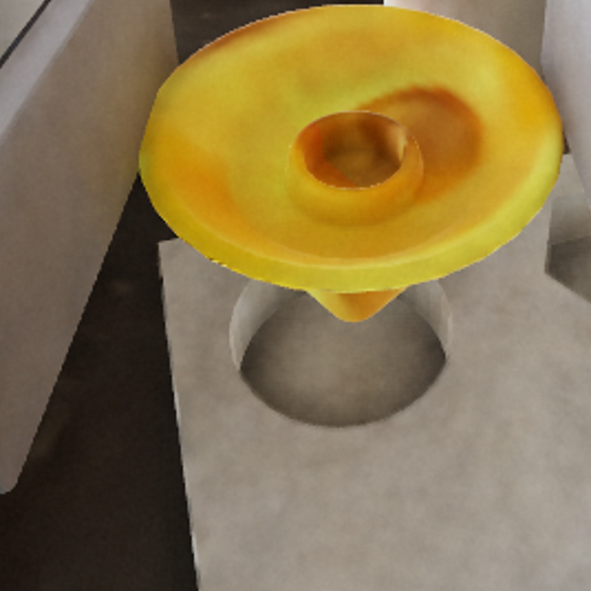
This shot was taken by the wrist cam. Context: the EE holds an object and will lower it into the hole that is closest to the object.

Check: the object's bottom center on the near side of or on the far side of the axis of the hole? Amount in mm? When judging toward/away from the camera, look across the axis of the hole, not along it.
near side, 5 mm

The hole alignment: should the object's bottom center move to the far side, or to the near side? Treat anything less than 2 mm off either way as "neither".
far side

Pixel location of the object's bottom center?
(356, 246)

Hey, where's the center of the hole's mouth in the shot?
(341, 323)

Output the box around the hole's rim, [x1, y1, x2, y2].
[229, 237, 452, 427]

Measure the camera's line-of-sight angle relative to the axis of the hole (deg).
36°

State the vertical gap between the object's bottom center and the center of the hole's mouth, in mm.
19 mm

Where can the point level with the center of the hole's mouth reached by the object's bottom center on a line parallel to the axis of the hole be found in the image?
(359, 357)
